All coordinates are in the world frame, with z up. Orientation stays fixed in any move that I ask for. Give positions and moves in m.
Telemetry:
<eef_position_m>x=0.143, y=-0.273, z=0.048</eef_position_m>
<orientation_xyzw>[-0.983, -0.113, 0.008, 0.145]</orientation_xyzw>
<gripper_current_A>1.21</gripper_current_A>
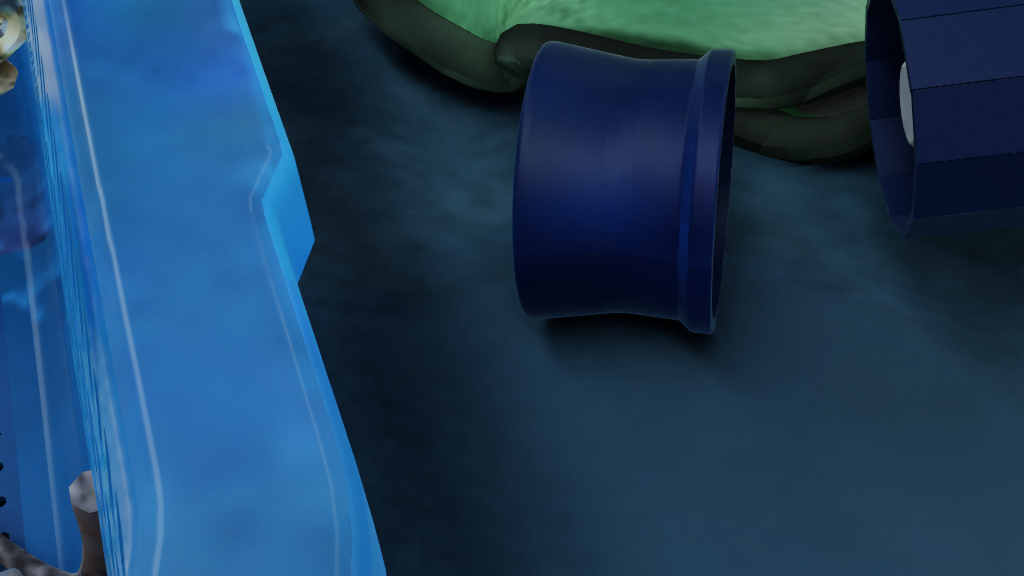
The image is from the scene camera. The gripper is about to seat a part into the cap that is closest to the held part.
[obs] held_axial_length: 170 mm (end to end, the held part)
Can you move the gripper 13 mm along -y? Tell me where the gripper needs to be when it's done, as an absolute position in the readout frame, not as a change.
x=0.143, y=-0.286, z=0.048
